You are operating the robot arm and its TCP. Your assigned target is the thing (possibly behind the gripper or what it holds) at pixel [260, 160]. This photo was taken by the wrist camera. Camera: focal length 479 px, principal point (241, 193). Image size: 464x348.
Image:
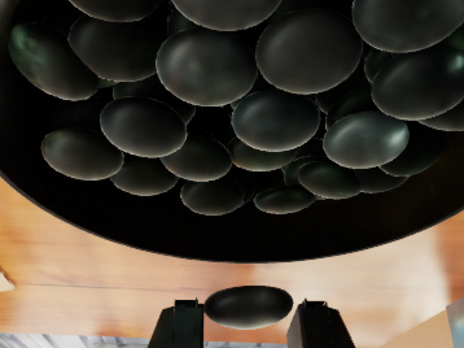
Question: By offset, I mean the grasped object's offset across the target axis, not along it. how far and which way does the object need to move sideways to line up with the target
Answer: 3 mm right
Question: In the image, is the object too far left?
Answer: Yes
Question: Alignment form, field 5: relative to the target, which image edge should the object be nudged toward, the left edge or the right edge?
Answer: Right edge
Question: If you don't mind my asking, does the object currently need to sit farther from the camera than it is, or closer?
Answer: farther
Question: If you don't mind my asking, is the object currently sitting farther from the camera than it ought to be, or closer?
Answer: closer
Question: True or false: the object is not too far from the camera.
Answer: True
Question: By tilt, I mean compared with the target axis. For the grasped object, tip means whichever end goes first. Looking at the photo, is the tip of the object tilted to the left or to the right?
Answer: To the left.
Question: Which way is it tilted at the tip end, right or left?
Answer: left
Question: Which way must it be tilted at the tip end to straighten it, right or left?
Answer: right
